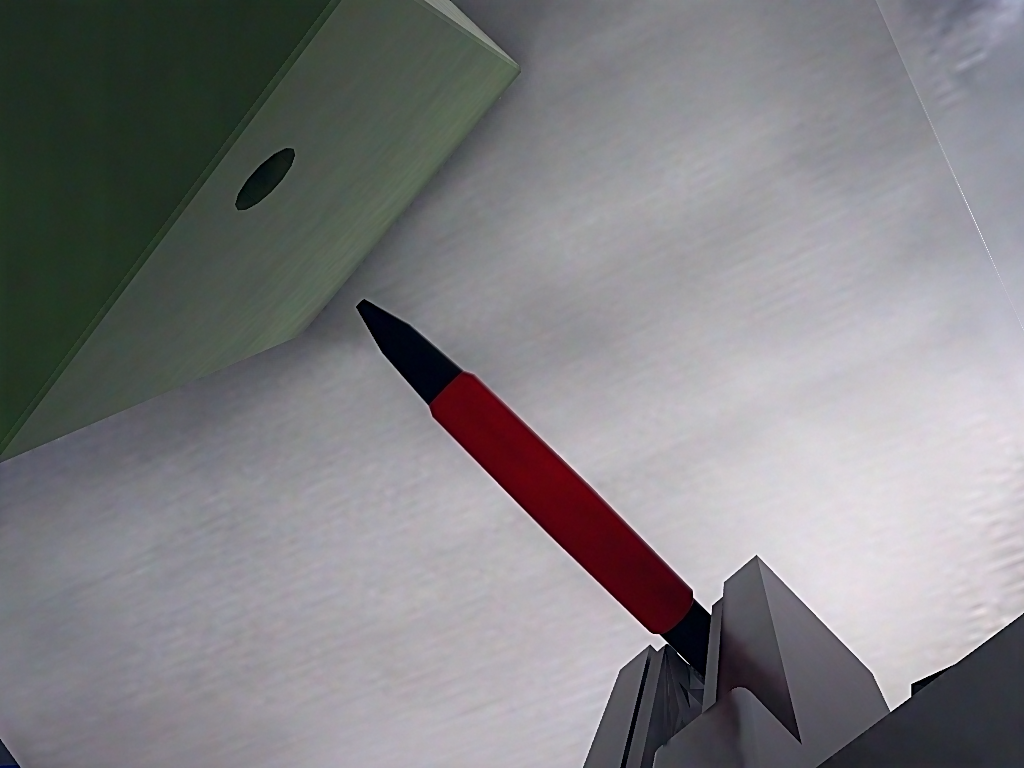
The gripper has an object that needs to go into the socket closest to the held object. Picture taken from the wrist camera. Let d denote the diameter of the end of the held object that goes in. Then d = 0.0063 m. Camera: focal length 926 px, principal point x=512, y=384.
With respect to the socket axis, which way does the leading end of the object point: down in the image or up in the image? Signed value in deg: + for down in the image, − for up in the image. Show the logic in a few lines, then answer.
Leading end at x=360, y=303
30 mm back along its center line: x=574, y=516
If it were straight, that would be at x=580, y=508
The difference has a component of 9.8 px down in the image
At about 10.05 px/mm, that's 9.8 / 10.05 = 1.0 mm
Its tail end leans asin(1.0 / 30) = 2° that way, so its leading end points up in the image
So: -2
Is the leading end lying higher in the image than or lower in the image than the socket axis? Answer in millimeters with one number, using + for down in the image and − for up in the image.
2.6
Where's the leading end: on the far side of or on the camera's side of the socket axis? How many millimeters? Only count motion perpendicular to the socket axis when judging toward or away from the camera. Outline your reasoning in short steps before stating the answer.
Leading end at x=360, y=303, socket at x=265, y=179
Gap along the axis ≈ 15.6 mm
Pushed straight in, it lands at x=244, y=195
Its miss has a component of 4.6 px towards the camera
Scale that way ≈ 3.25 px/mm
Offset = 4.6 / 3.25 = 1.4 mm
So: Camera's side, 1.4 mm
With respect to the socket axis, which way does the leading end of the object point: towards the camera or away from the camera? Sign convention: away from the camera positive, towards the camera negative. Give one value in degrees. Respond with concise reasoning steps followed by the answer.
Leading end at x=360, y=303
30 mm back along its center line: x=574, y=516
If it were straight, that would be at x=580, y=508
The difference has a component of 1.1 px towards the camera
At about 1.71 px/mm, that's 1.1 / 1.71 = 0.6 mm
Its tail end leans asin(0.6 / 30) = 1° that way, so its leading end points away from the camera
So: 1
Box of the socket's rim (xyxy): [235, 148, 294, 210]
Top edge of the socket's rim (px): x=294, y=149
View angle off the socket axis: 72°
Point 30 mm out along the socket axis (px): x=484, y=383
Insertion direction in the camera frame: [-0.73, -0.68, -0.02]
